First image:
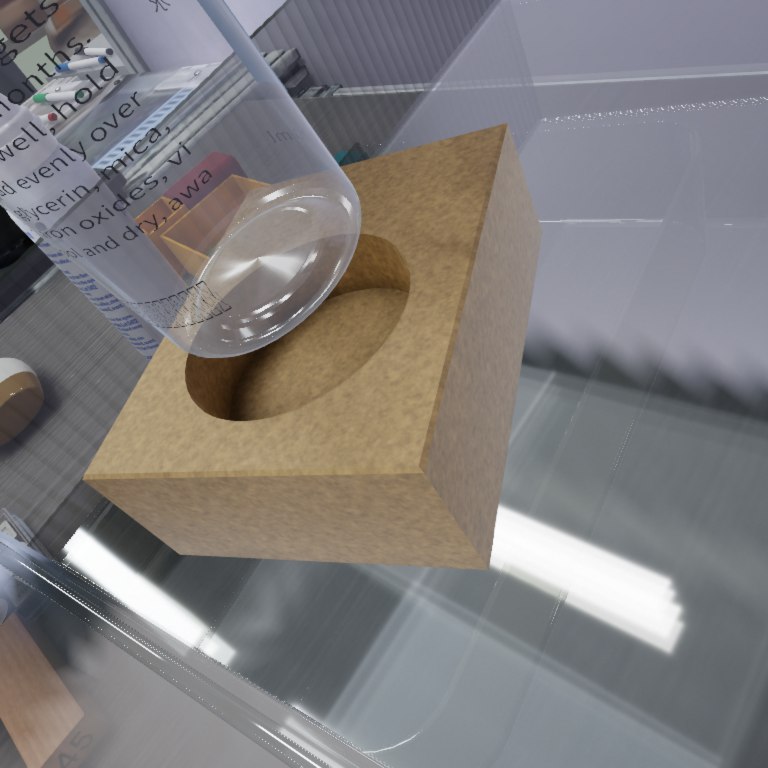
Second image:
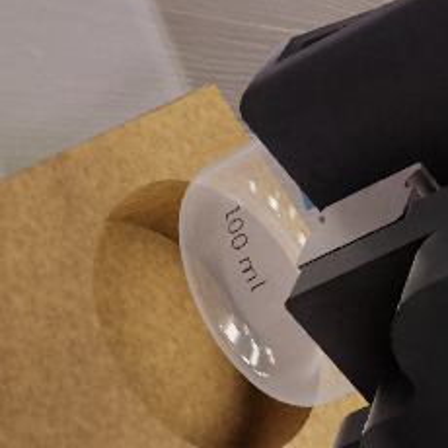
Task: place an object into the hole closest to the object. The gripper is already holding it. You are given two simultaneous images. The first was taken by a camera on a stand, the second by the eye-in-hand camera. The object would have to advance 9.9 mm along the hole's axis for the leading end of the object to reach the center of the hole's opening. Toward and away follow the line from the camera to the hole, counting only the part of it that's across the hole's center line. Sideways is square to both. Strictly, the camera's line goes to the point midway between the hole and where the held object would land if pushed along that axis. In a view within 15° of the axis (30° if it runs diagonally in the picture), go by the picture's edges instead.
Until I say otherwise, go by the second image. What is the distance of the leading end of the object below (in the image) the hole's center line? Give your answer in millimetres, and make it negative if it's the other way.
0.0
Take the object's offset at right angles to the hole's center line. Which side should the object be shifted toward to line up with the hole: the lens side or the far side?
the far side
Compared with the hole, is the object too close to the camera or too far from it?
Too close
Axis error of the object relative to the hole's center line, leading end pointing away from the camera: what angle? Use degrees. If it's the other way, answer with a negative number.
-8
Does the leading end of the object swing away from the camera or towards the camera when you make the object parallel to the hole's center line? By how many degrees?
Away, 8°
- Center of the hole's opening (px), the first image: [293, 318]
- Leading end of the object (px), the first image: [267, 267]
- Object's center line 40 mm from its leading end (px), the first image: [67, 55]
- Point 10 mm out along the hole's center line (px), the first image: [262, 275]
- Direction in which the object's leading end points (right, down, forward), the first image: [0.47, 0.51, 0.72]
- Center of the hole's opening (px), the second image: [216, 312]
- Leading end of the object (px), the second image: [259, 286]
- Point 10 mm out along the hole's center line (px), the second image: [267, 281]
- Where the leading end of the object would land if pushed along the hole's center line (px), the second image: [209, 317]
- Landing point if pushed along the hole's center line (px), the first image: [297, 310]
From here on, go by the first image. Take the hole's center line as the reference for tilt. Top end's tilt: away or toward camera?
toward
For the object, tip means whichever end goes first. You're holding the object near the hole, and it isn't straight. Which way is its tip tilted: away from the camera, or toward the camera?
away
